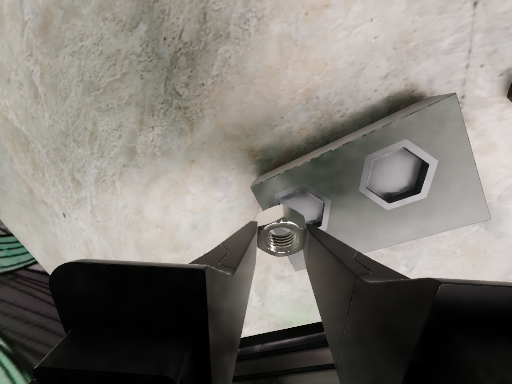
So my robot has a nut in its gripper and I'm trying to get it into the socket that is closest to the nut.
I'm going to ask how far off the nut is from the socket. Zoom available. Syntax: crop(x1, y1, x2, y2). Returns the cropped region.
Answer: crop(220, 150, 350, 280)
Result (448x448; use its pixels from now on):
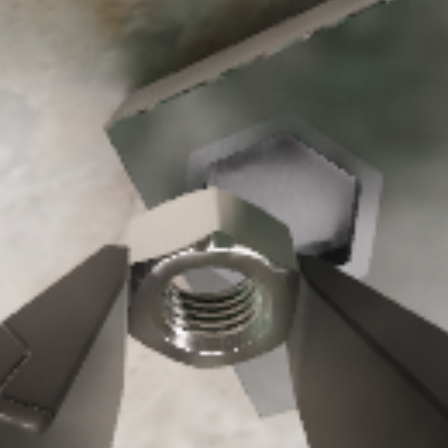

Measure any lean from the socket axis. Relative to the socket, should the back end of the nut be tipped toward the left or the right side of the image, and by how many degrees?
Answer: Toward the left side, 10 degrees

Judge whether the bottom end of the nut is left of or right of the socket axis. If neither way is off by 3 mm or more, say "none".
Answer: left

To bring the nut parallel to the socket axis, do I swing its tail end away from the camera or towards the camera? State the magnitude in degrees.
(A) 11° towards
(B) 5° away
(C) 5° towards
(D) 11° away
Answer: A

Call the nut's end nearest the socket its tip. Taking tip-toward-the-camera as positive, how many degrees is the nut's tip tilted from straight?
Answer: 11 degrees

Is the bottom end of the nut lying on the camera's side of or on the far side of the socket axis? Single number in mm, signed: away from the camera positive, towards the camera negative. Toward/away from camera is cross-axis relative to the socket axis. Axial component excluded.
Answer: -3
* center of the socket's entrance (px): (278, 214)
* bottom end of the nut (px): (206, 253)
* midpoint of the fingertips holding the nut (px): (194, 282)
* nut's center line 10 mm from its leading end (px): (210, 298)
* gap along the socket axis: 23 mm
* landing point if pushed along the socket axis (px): (220, 193)
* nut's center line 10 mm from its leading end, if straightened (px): (198, 286)
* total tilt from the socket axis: 15°
